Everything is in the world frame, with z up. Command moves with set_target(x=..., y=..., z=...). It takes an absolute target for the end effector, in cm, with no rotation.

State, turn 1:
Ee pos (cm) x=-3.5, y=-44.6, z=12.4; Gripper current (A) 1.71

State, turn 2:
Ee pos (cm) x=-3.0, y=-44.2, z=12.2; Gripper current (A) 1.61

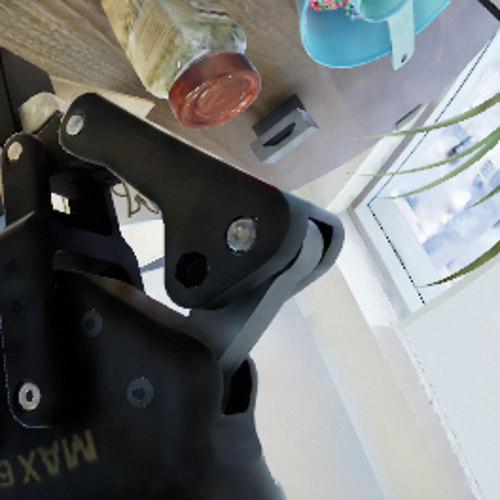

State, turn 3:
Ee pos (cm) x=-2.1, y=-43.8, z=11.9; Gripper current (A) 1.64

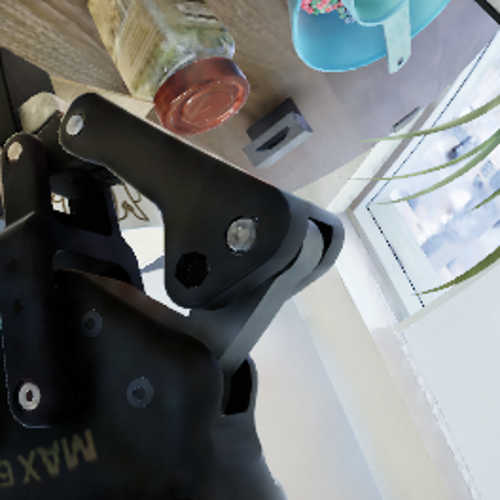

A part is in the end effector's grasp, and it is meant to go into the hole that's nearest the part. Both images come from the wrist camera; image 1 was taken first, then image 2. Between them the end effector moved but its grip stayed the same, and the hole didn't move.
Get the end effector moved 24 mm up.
set_target(x=-2.1, y=-43.8, z=14.3)
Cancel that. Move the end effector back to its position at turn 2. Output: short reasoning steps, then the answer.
Now at x=-2.1, y=-43.8, z=11.9
Move by x=-0.9, y=-0.4, z=0.3
x: -2.1 - 0.9 = -3.0
y: -43.8 - 0.4 = -44.2
z: 11.9 + 0.3 = 12.2
Final answer: set_target(x=-3.0, y=-44.2, z=12.2)
